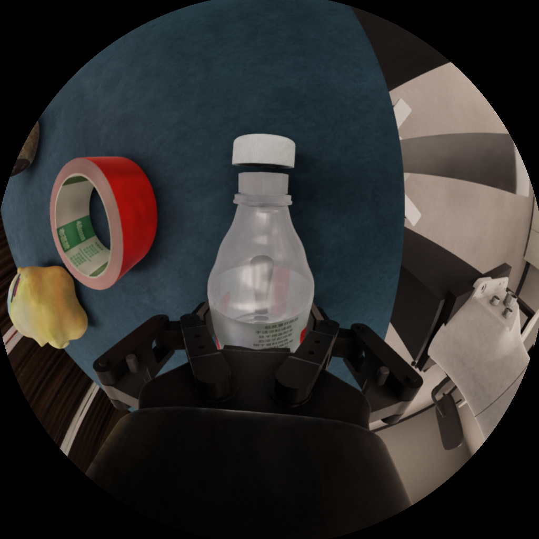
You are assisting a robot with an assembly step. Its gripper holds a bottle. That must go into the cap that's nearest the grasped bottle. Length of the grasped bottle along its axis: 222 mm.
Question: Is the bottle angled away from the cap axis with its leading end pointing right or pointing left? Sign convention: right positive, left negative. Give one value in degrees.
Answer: -1.4

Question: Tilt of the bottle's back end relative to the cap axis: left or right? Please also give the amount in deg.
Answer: 1.4° right
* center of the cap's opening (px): x=263, y=165
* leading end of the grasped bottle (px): x=263, y=173
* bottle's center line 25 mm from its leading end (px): x=262, y=218
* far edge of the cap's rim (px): x=263, y=166
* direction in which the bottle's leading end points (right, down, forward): [0.04, -0.90, -0.44]
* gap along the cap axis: 4.2 mm
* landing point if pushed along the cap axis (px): x=264, y=165
